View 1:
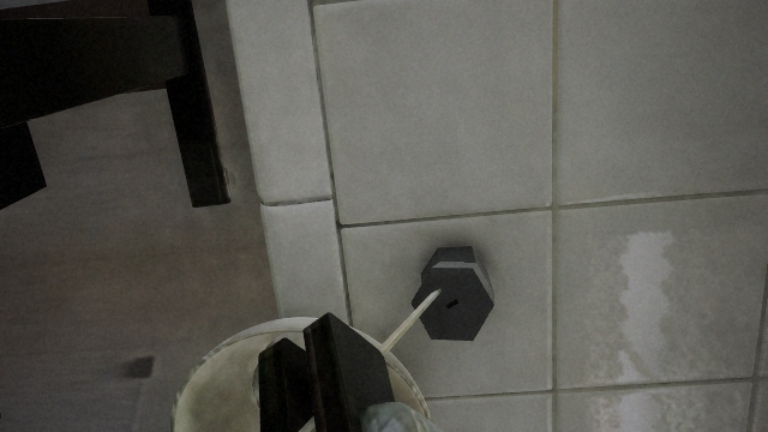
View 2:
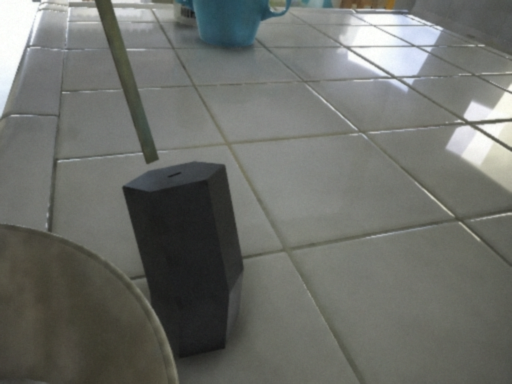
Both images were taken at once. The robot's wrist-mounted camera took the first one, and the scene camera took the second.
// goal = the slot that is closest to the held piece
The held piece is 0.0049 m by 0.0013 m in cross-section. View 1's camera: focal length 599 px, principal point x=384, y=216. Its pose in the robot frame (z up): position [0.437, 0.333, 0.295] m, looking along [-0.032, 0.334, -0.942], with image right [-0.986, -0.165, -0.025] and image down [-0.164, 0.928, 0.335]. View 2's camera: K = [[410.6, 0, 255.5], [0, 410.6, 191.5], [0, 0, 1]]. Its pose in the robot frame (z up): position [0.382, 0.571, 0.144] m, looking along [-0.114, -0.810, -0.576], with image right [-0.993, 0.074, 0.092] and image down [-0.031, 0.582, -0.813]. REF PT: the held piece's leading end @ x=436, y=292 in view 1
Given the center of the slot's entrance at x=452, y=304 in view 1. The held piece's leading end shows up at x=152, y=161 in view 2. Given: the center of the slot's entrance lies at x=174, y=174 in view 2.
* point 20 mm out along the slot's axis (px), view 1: x=448, y=310
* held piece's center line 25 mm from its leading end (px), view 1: x=425, y=303
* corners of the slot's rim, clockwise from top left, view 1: x=445, y=305, x=456, y=299, x=458, y=303, x=447, y=309
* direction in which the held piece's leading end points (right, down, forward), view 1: [0.25, -0.05, 0.97]
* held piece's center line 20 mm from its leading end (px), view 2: x=135, y=105
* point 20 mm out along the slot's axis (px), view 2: x=162, y=117
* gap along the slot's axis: 0.0050 m
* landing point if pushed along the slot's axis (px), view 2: x=156, y=175
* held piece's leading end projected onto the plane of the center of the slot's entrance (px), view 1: x=437, y=291

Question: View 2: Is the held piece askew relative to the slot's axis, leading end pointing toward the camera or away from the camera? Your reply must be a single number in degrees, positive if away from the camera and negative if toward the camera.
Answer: 4

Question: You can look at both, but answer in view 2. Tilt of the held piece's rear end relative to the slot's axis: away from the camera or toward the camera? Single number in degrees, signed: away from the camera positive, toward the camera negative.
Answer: -4

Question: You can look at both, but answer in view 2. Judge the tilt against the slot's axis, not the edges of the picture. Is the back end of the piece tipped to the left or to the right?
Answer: left

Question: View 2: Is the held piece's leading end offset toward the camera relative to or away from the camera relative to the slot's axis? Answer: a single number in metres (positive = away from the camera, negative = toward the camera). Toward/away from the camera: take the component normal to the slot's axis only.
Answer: 0.0055

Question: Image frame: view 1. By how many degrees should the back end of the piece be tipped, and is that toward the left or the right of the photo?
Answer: 4°, toward the right.

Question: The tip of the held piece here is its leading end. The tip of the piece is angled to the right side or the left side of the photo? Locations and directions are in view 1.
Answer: It is angled to the right side.

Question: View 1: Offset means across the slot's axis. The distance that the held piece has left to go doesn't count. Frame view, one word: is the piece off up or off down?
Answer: up
